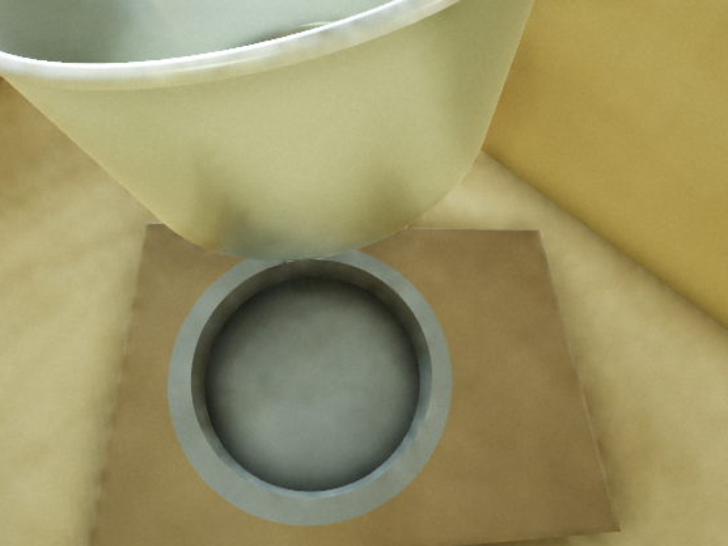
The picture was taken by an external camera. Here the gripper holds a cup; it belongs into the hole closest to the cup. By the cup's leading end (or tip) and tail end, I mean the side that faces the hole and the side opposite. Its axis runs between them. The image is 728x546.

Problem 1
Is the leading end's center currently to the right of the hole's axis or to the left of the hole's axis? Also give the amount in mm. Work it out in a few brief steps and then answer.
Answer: Leading end at (308, 126), hole at (315, 364)
Gap along the axis ≈ 40.0 mm
Pushed straight in, it lands at (310, 253)
Its miss has a component of 3.8 px left
Scale that way ≈ 3.96 px/mm
Offset = 3.8 / 3.96 = 1.0 mm
Answer: 1.0 mm left

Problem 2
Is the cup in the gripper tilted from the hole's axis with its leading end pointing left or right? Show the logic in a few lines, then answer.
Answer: Leading end at (308, 126)
10 mm back along its center line: (291, 58)
If it were straight, that would be at (307, 62)
The difference has a component of 15.9 px left
At about 7.57 px/mm, that's 15.9 / 7.57 = 2.1 mm
Its tail end leans asin(2.1 / 10) = 12° that way, so its leading end points right
Answer: Right

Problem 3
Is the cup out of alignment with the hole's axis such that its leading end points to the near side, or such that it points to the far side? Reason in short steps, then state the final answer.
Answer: If it were straight, the cup would be seen about 49° from end-on
It's seen about 55° from end-on
Its tail end leans 55 - 49 = 6° to the far side, so its leading end points to the near side
Answer: Near side

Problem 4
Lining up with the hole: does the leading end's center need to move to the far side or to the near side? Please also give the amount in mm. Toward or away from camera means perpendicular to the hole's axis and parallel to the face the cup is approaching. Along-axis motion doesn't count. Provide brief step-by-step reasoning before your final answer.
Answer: Leading end at (308, 126), hole at (315, 364)
Gap along the axis ≈ 40.0 mm
Pushed straight in, it lands at (310, 253)
Its miss has a component of 111.3 px to the far side
Scale that way ≈ 3.66 px/mm
Offset = 111.3 / 3.66 = 30.4 mm
Answer: 30.4 mm to the near side
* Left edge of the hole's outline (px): (191, 368)
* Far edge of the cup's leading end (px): (310, 34)
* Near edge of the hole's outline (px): (317, 498)
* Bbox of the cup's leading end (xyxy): [148, 31, 481, 267]
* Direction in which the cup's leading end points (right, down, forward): [0.12, 0.42, 0.90]
